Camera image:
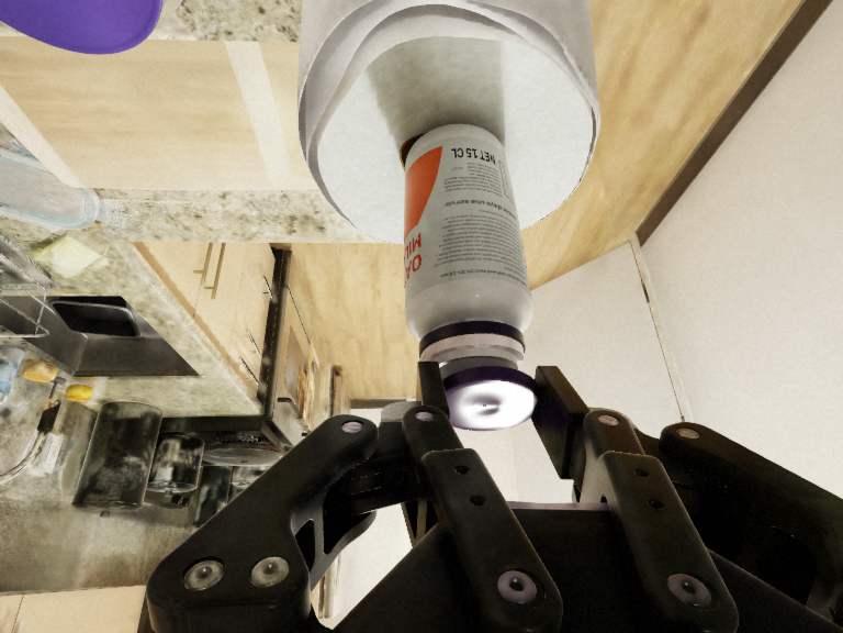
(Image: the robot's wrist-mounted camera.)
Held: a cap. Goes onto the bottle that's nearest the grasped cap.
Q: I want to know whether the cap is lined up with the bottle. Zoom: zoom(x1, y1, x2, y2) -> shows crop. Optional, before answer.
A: zoom(380, 270, 590, 480)
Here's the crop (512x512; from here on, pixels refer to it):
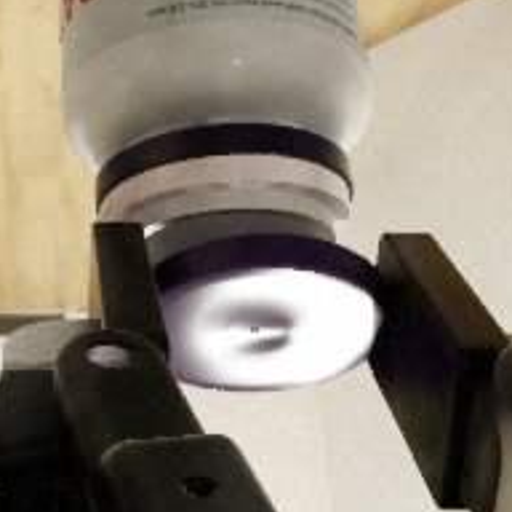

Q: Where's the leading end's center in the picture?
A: [256, 305]

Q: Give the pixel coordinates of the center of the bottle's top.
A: [227, 250]

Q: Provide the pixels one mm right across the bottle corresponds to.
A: 6.7

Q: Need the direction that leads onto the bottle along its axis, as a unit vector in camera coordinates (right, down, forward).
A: [-0.03, -0.88, 0.47]

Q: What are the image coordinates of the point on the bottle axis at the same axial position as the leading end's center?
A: [232, 302]

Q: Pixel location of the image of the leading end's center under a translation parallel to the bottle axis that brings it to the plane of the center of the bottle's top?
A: [251, 254]

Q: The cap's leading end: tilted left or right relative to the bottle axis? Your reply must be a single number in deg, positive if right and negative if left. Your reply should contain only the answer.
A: 0

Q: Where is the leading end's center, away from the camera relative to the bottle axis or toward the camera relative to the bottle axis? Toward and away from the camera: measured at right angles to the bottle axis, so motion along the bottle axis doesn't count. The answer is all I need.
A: Away

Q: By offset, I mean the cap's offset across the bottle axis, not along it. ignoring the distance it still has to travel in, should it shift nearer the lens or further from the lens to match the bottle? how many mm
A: nearer the lens, 2.2 mm

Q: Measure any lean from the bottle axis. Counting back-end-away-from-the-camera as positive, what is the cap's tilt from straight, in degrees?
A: -12 degrees
